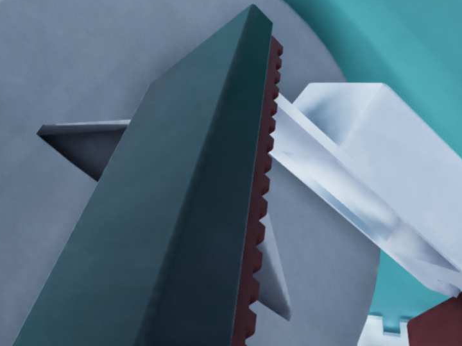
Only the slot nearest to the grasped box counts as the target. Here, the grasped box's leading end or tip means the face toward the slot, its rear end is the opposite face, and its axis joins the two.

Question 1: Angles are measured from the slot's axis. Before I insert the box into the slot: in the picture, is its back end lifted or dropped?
Dropped
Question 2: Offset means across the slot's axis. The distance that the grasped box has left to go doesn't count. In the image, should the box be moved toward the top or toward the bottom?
Bottom
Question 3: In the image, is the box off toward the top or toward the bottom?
Top
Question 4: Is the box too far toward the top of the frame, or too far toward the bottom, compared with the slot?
Too far toward the top
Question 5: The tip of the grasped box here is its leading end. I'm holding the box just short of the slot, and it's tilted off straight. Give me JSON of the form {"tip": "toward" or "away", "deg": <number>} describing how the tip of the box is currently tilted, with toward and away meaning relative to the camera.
{"tip": "away", "deg": 8.9}
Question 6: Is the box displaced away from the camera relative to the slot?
Yes
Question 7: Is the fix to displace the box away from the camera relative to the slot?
No
